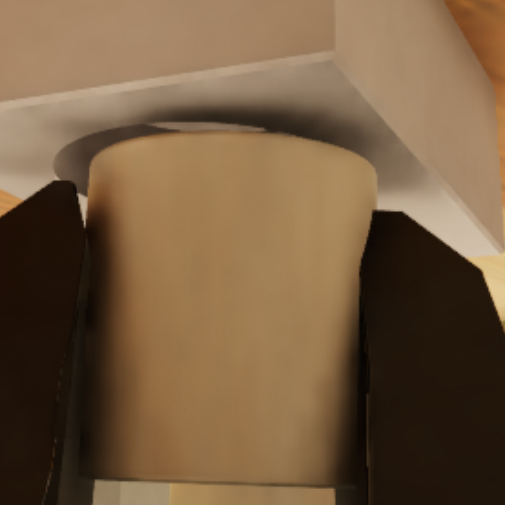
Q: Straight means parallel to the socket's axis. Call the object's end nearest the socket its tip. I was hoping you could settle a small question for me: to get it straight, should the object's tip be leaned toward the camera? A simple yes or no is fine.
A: No
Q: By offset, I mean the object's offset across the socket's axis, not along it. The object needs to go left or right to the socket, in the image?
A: Left
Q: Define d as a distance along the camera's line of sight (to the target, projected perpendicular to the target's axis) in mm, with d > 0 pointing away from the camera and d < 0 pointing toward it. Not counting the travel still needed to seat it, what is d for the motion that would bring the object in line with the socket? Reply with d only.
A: 9.2
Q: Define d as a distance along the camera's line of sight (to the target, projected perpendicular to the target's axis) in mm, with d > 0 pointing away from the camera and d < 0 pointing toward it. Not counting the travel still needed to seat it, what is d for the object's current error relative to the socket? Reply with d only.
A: -9.2
